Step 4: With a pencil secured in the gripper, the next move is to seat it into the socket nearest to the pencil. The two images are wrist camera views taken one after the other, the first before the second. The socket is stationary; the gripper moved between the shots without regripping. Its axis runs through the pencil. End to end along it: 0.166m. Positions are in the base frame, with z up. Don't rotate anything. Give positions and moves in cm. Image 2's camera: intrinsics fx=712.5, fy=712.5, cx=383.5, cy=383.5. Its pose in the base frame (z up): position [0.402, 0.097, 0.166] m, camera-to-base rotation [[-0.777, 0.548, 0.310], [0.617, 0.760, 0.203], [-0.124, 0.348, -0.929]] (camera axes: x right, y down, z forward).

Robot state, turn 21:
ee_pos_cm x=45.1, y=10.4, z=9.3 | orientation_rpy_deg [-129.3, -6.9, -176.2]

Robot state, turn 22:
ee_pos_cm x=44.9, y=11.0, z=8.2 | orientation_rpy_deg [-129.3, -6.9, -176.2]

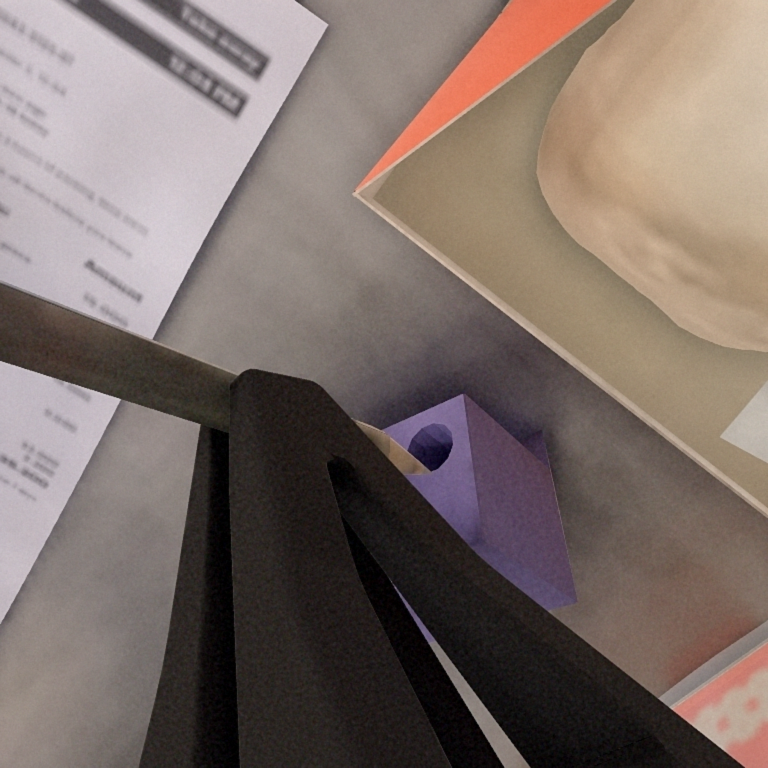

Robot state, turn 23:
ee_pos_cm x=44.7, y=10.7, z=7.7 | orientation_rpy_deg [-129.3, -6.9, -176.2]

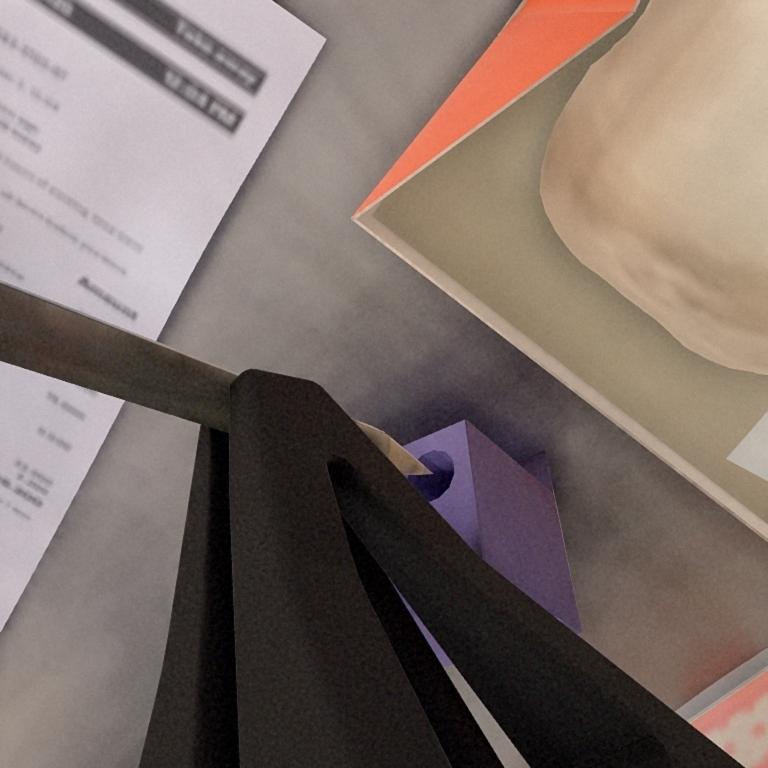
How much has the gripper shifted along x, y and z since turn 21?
x=-0.4, y=0.3, z=-1.6
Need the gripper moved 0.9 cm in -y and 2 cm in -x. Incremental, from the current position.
x=-2.0, y=-0.9, z=0.0
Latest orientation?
[-129.3, -6.9, -176.2]
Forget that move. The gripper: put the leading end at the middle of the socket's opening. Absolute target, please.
x=45.0, y=11.0, z=7.0
